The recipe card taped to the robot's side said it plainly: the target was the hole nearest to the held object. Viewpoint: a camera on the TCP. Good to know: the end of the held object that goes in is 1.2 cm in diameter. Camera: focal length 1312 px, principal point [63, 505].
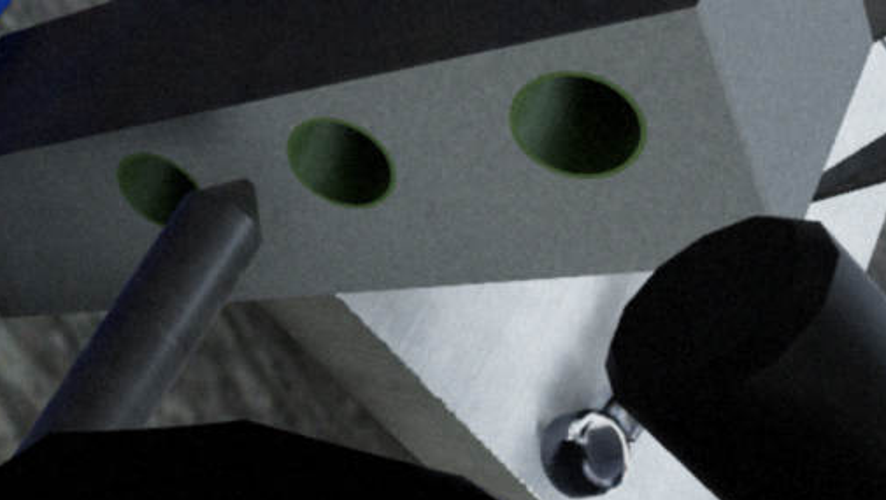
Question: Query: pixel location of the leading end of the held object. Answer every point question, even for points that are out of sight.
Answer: [247, 183]
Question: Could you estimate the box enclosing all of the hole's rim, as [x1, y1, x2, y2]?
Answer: [291, 121, 391, 204]
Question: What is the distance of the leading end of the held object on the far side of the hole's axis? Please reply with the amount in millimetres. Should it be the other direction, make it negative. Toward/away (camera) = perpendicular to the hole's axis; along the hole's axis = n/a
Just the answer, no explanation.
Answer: -2.6
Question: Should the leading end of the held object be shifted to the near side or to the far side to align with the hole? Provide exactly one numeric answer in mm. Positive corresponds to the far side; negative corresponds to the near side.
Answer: 2.6
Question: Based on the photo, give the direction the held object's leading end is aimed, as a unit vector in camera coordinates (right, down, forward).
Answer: [0.54, -0.83, 0.17]
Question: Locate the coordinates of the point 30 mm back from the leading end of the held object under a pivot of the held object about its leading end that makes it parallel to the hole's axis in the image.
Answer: [140, 350]
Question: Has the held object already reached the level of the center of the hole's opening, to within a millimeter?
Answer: no
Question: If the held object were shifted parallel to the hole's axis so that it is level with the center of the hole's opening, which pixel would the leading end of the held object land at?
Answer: [289, 117]
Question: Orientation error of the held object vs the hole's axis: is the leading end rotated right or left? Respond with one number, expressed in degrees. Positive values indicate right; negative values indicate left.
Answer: 1
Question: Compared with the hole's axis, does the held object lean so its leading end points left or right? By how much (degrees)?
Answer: right, 1°
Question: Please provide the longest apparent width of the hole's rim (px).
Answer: 106 px
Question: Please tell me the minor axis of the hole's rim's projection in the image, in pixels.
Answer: 73 px
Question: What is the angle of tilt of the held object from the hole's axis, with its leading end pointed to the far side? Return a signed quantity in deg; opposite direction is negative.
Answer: -13
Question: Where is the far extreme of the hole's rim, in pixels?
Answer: [320, 194]
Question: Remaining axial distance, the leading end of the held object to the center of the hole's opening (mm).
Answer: 13.0 mm
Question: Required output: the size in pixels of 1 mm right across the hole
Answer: 7.3
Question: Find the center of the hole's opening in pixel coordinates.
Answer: [340, 164]
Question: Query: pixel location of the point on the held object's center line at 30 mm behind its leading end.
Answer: [127, 367]
